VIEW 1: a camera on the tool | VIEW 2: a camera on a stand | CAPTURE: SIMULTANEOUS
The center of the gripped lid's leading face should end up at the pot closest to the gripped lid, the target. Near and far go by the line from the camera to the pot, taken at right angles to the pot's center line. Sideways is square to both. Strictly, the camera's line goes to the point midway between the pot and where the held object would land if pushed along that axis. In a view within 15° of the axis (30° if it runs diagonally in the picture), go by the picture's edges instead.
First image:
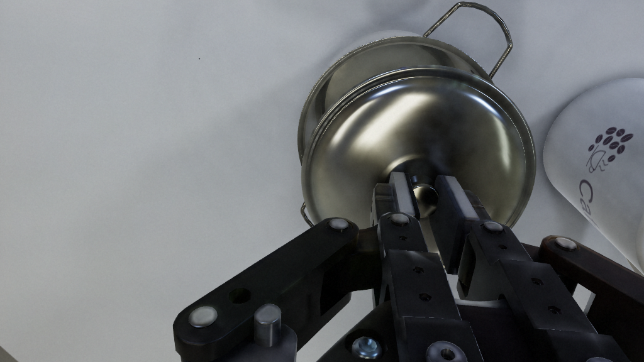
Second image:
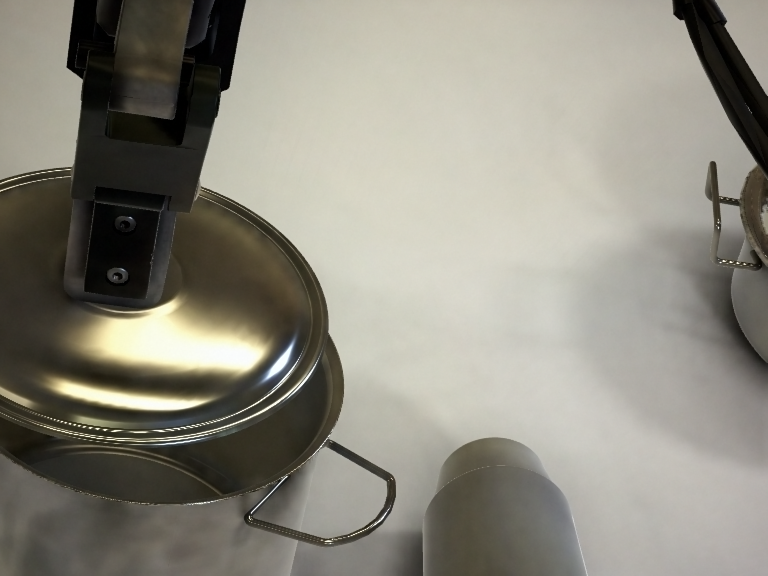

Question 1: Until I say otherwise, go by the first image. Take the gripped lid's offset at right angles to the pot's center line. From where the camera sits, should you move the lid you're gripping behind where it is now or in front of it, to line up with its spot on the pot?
In front

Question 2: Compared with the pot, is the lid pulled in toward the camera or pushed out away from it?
Pushed out

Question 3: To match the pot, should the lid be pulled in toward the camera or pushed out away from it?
Pulled in

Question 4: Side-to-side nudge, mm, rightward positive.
-1.5 mm
